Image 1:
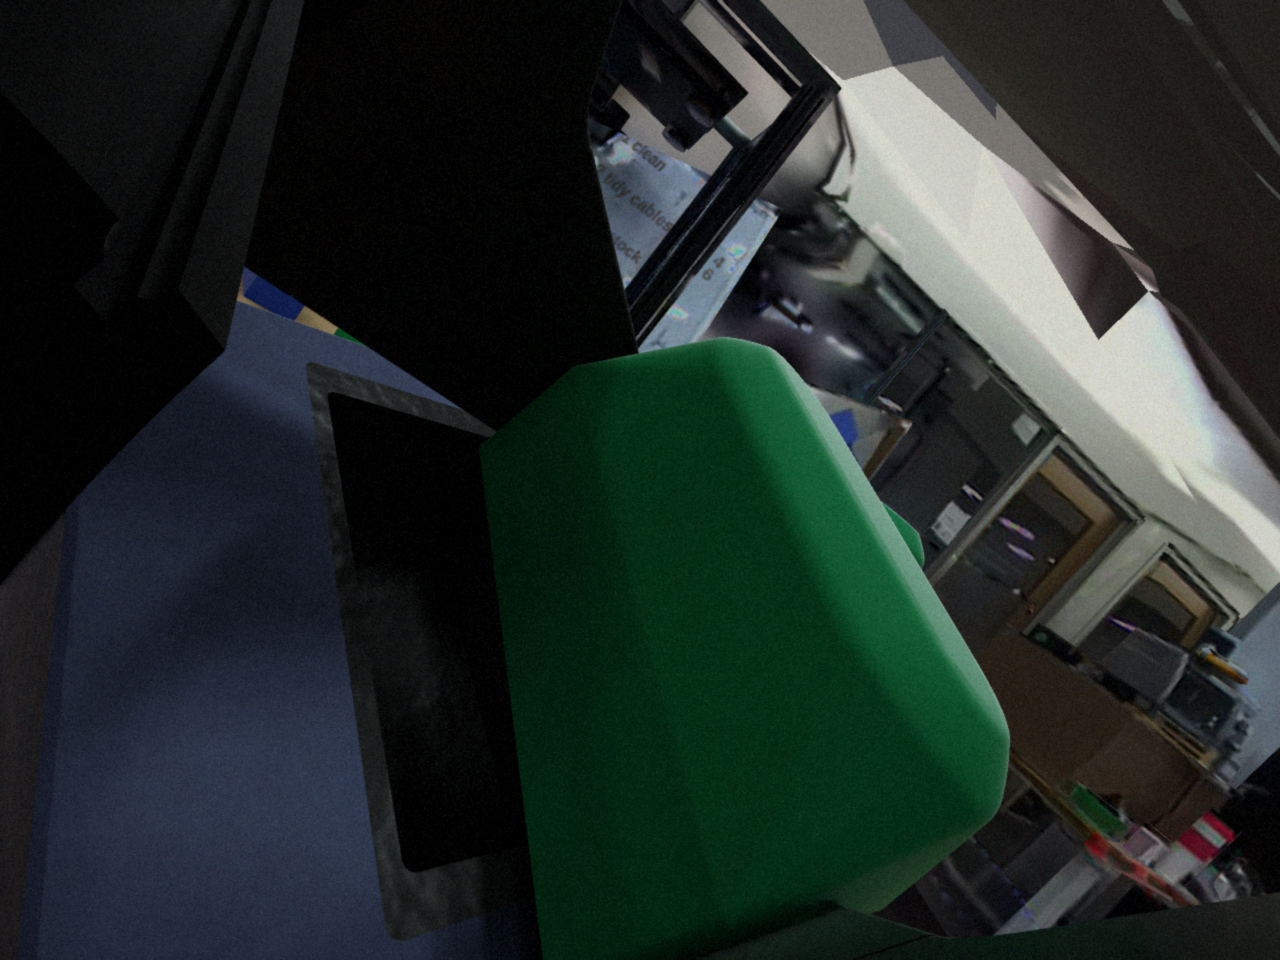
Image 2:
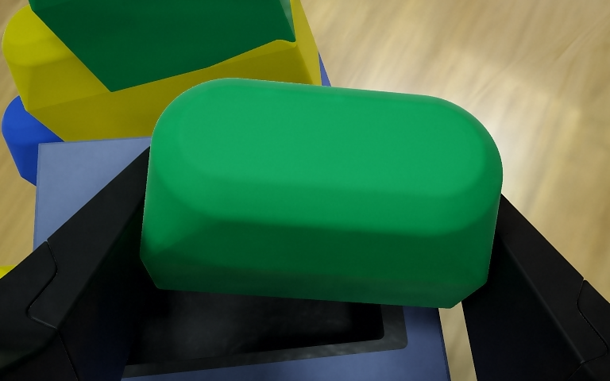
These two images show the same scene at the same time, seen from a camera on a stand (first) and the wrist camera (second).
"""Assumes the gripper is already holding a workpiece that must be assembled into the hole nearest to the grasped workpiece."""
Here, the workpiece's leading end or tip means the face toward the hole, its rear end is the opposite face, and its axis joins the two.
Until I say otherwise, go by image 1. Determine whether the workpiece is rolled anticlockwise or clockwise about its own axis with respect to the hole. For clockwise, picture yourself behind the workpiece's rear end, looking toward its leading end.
clockwise
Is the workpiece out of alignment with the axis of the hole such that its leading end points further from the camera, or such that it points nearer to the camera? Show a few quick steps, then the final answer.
Leading end at (596, 674)
30 mm back along its center line: (793, 555)
If it were straight, that would be at (775, 543)
The difference has a component of 8.2 px further from the camera
At about 3.41 px/mm, that's 8.2 / 3.41 = 2.4 mm
Its rear end leans asin(2.4 / 30) = 5° that way, so its leading end points nearer to the camera
Answer: nearer
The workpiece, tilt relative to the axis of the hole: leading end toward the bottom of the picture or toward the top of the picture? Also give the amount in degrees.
up, 5°
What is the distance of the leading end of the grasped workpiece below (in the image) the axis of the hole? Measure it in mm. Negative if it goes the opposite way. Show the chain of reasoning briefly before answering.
Leading end at (596, 674), hole at (470, 591)
Gap along the axis ≈ 9.1 mm
Pushed straight in, it lands at (552, 706)
Its miss has a component of 140.6 px toward the bottom of the picture
Scale that way ≈ 7.4 px/mm
Offset = 140.6 / 7.4 = 19.0 mm
Answer: 19.0
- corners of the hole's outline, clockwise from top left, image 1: (326, 389), (505, 442), (631, 816), (404, 875)
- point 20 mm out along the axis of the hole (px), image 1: (561, 507)
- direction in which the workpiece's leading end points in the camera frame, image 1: [-0.75, 0.55, 0.37]
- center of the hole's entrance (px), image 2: (238, 281)
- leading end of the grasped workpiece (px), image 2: (310, 229)
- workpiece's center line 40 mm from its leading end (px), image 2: (334, 138)
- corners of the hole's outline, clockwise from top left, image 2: (95, 224), (365, 203), (385, 338), (92, 368)
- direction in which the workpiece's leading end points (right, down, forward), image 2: [-0.09, 0.43, 0.90]
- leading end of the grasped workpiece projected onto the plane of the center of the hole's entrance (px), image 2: (307, 239)
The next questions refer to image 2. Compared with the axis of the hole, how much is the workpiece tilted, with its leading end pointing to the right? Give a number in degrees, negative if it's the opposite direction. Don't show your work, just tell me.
-1
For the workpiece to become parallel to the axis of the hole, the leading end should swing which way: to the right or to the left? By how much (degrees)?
right, 1°
